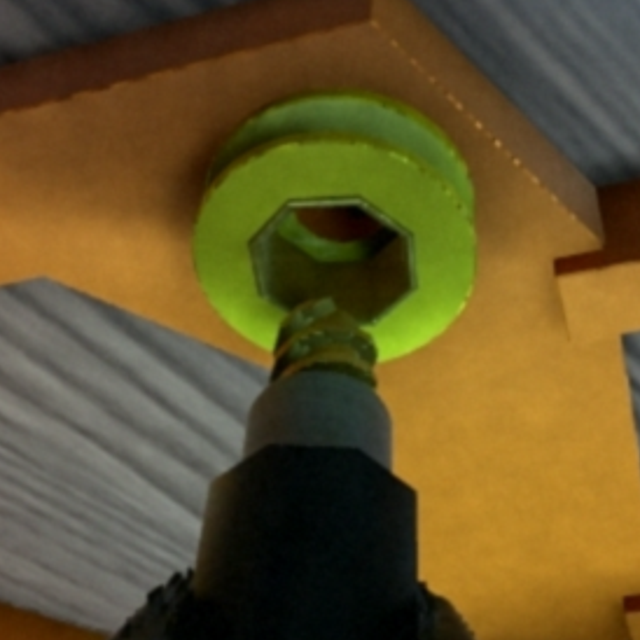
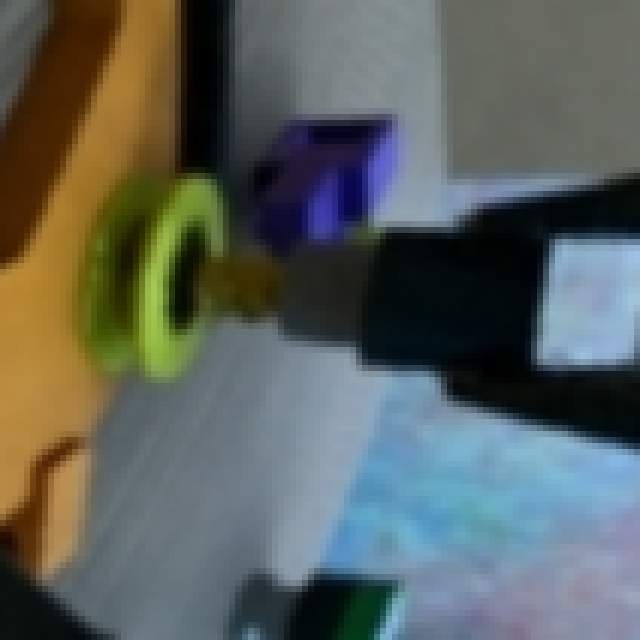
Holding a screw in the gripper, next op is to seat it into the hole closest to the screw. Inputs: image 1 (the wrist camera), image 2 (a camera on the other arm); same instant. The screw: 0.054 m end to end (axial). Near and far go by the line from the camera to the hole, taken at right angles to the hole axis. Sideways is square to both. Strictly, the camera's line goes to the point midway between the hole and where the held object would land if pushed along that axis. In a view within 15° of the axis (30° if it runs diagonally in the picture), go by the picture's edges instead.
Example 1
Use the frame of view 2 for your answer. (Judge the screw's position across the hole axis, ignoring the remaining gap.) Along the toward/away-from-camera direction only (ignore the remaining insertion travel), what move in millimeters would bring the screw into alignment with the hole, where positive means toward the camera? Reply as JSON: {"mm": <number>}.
{"mm": -6.2}
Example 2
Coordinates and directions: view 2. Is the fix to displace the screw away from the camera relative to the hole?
Yes
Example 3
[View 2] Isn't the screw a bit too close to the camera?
Yes
